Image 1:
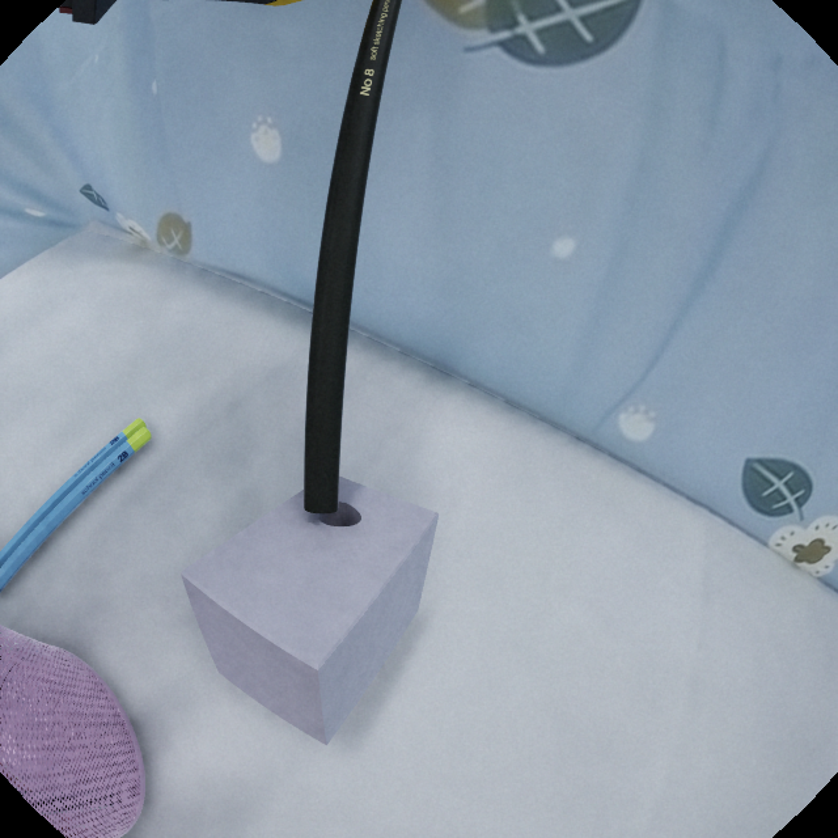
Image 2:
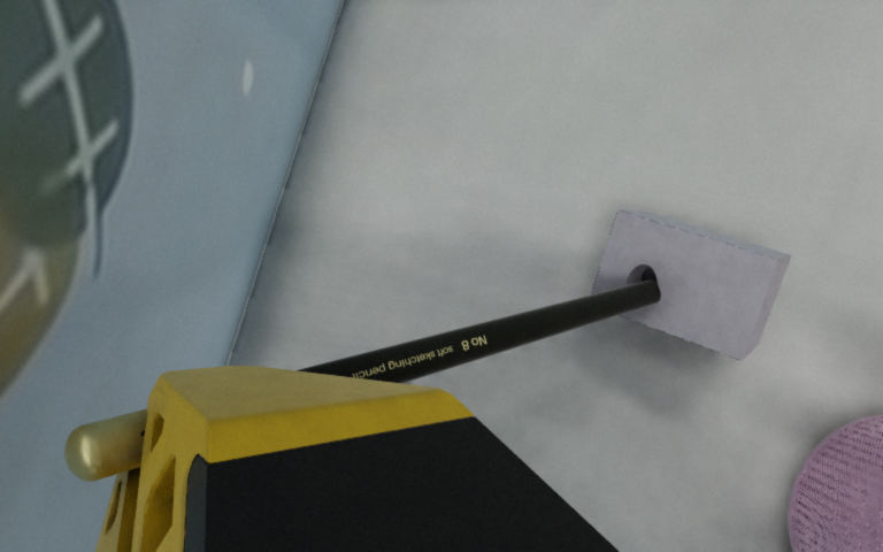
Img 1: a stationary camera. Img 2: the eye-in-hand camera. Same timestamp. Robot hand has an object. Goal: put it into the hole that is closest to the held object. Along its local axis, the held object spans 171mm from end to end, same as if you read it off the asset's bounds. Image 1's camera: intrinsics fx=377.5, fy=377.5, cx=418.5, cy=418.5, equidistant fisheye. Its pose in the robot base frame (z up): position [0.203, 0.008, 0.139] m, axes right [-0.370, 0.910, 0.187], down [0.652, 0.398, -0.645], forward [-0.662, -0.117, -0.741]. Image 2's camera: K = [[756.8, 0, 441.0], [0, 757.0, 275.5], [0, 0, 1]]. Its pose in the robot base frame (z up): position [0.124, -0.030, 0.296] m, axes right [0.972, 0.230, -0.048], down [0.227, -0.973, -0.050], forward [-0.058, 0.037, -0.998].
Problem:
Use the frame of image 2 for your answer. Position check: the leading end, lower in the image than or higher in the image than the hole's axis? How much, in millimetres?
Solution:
lower, 4.1 mm
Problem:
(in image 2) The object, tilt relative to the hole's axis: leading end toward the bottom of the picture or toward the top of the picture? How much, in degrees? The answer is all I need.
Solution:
up, 0.5°
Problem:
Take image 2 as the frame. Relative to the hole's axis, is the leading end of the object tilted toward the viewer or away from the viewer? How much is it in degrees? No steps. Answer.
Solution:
toward, 10.2°
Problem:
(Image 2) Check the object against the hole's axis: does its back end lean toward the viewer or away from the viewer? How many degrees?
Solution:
away, 10.2°
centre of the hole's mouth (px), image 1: (339, 514)
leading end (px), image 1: (321, 506)
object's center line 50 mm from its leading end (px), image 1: (337, 258)
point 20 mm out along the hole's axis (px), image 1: (344, 431)
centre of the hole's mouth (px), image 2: (642, 280)
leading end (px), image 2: (649, 292)
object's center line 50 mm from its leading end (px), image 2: (563, 317)
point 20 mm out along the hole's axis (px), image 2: (623, 284)
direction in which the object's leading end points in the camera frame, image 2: [0.64, -0.11, 0.76]
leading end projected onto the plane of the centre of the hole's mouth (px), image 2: (652, 291)
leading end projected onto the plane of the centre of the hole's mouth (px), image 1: (320, 519)
